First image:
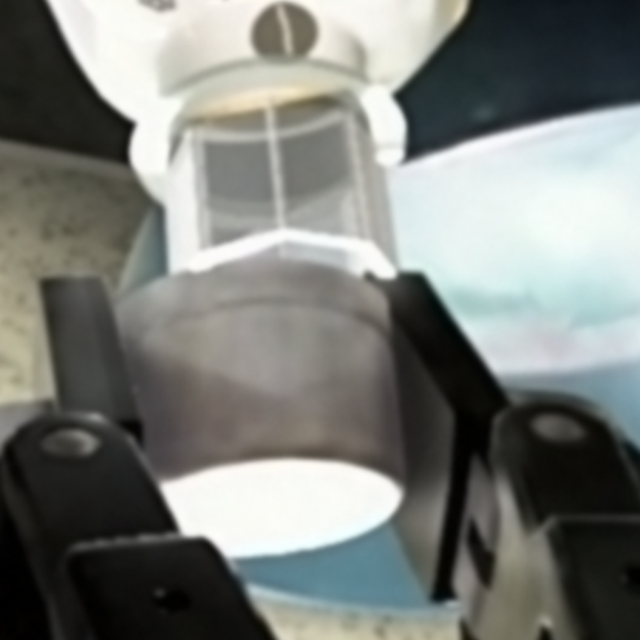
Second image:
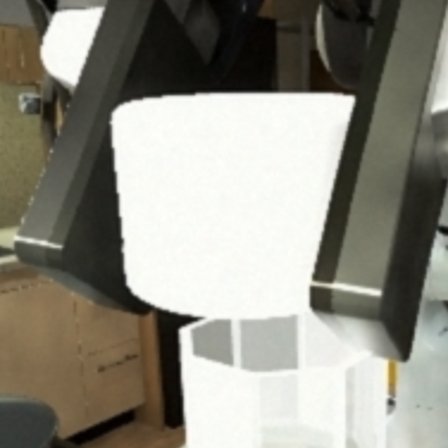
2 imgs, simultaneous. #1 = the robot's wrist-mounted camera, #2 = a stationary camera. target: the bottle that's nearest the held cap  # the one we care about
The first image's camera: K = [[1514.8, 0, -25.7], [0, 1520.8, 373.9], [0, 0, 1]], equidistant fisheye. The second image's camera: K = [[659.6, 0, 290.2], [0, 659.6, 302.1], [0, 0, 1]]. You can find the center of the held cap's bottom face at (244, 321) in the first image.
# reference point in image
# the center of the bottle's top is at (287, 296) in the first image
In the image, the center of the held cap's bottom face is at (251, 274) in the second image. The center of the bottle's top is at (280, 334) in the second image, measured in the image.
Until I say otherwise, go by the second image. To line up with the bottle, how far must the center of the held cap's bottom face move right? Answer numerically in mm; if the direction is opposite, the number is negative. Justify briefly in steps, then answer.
Leading end at (251, 274), bottle at (280, 334)
Gap along the axis ≈ 6.1 mm
Pushed straight on, it lands at (252, 318)
Its miss has a component of 27.3 px left
Scale that way ≈ 7.76 px/mm
Offset = 27.3 / 7.76 = 3.5 mm
Final answer: 3.5
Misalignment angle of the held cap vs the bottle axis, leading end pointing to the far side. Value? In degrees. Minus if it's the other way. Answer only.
7
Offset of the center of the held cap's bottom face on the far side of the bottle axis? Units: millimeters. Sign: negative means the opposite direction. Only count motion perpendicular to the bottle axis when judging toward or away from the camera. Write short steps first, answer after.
The second image: leading end at (251, 274), bottle at (280, 334)
The first image: leading end at (244, 321), bottle at (287, 296)
Let g be the gap along the axis, d the offset away from the second image's camera, and s the offset to the right in the second image
s ≈ -3.5 mm
In the second image it looks 7.9 mm out along the axis: 0.94 g + 0.34 d + 0.01 s = 7.9
In the first image it looks 2.3 mm out along the axis: 0.85 g - 0.51 d - 0.12 s = 2.3
Solving: g = 6.1 mm, d = 6.5 mm
Final answer: 6.5
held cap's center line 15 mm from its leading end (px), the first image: (256, 451)
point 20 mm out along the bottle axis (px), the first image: (301, 454)
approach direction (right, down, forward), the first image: [0.02, -0.87, 0.48]
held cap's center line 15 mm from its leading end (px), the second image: (245, 160)
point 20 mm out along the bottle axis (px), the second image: (277, 171)
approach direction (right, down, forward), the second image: [0.01, 0.96, 0.30]
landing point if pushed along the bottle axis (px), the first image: (240, 274)
